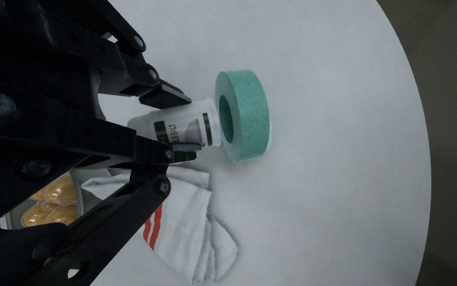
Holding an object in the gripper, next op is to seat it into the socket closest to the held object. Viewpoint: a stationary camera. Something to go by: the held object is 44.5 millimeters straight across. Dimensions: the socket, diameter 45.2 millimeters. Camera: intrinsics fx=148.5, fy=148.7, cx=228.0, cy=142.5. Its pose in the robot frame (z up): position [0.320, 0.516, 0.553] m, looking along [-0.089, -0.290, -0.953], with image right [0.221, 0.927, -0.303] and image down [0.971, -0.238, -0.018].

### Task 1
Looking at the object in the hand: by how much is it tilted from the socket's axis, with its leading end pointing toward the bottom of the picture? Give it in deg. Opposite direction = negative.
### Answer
0
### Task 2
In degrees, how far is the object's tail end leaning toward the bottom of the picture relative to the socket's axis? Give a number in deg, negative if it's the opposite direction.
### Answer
0
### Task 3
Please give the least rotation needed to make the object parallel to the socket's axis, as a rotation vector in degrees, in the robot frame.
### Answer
[-3, 0, 0]
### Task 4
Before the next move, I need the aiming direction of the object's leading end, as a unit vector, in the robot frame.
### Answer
[0.01, 0.89, -0.46]
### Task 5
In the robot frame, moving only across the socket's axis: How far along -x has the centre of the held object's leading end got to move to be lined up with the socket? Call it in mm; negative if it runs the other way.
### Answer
-0.2
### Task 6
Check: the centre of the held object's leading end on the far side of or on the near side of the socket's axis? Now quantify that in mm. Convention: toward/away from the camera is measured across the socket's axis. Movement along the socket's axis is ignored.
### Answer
Unclear from this view: somewhere between 1.0 mm to the near side and 16.0 mm to the far side. I'd look again from closer, or from another side.
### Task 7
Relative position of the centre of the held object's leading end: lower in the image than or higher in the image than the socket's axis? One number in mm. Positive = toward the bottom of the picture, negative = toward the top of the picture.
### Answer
0.4
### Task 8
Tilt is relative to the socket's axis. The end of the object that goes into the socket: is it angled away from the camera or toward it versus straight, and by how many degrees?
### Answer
Toward the camera, 2°
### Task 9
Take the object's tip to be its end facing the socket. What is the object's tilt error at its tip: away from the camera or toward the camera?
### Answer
The tip is off by 2° toward the camera.
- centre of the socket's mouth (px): (225, 120)
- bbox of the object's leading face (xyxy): [211, 97, 222, 145]
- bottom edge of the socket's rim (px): (229, 143)
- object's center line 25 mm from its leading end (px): (189, 126)
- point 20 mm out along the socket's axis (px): (203, 123)
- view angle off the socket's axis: 76°
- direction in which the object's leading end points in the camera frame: [0.96, -0.20, 0.18]
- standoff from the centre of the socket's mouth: 8.3 mm
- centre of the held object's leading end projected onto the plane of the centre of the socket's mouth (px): (224, 120)
